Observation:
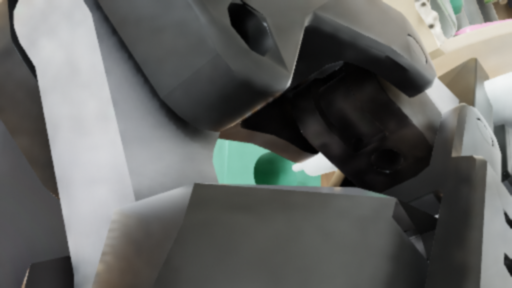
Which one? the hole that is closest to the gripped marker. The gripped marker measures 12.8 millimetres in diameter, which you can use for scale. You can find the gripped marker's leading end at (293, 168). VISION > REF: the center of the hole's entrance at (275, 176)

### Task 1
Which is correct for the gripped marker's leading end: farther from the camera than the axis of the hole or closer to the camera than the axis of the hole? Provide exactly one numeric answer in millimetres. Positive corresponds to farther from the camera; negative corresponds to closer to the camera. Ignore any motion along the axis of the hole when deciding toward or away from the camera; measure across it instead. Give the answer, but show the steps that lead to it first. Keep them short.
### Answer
Leading end at (293, 168), hole at (275, 176)
Gap along the axis ≈ 5.4 mm
Pushed straight in, it lands at (284, 172)
Its miss has a component of 9.5 px farther from the camera
Scale that way ≈ 2.41 px/mm
Offset = 9.5 / 2.41 = 3.9 mm
=> 3.9

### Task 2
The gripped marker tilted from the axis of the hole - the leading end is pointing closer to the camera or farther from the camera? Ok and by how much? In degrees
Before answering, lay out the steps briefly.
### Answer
Leading end at (293, 168)
50 mm back along its center line: (405, 134)
If it were straight, that would be at (405, 119)
The difference has a component of 5.9 px closer to the camera
At about 2.6 px/mm, that's 5.9 / 2.6 = 2.3 mm
Its back end leans asin(2.3 / 50) = 3° that way, so its leading end points farther from the camera
=> 3 deg farther

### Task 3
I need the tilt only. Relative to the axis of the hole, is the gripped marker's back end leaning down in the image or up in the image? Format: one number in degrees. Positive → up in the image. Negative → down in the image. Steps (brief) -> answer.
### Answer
Leading end at (293, 168)
50 mm back along its center line: (405, 134)
If it were straight, that would be at (405, 119)
The difference has a component of 13.4 px down in the image
At about 3.95 px/mm, that's 13.4 / 3.95 = 3.4 mm
Its back end leans asin(3.4 / 50) = 4° that way, so its leading end points up in the image
=> -4

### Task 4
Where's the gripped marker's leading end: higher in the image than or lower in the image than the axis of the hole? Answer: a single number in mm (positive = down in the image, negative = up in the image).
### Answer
0.0
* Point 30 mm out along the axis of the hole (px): (332, 151)
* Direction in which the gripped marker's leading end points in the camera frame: [-0.51, 0.21, 0.83]
